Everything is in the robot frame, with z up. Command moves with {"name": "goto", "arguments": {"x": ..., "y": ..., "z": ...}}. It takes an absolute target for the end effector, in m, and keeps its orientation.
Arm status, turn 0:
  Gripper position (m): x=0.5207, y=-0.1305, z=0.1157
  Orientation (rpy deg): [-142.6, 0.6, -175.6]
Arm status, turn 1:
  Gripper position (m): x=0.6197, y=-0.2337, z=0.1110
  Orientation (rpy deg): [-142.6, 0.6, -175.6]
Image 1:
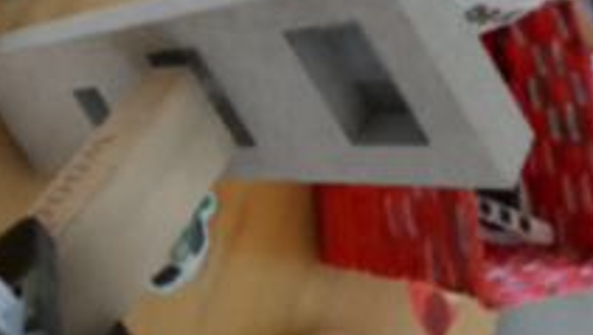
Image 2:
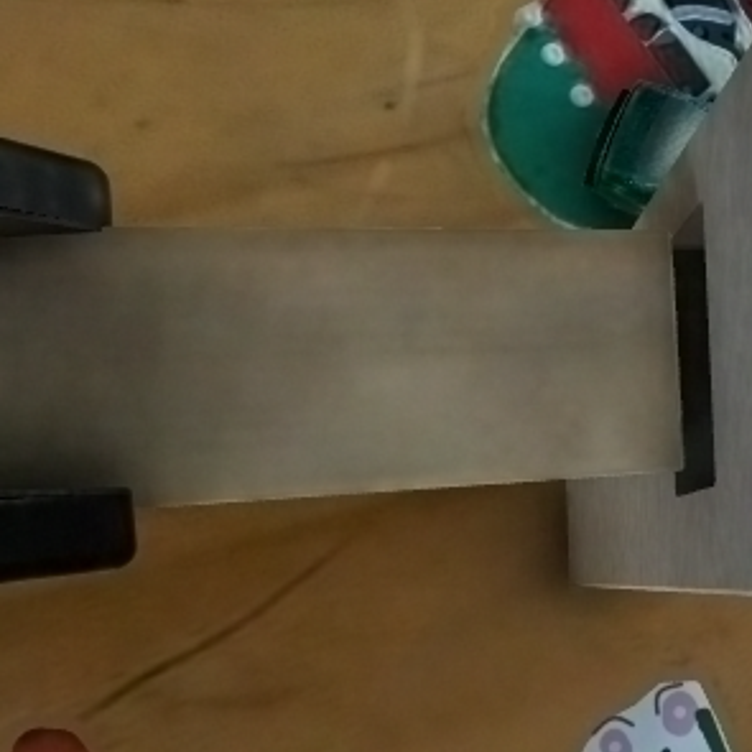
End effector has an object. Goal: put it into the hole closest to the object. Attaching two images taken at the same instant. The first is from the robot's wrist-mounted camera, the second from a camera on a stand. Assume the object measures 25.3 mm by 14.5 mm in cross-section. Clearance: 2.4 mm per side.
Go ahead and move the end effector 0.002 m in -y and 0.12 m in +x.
{"name": "goto", "arguments": {"x": 0.7397, "y": -0.2357, "z": 0.1110}}
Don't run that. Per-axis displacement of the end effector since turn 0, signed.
x=0.0990, y=-0.1032, z=-0.0047
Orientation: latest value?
[-142.6, 0.6, -175.6]
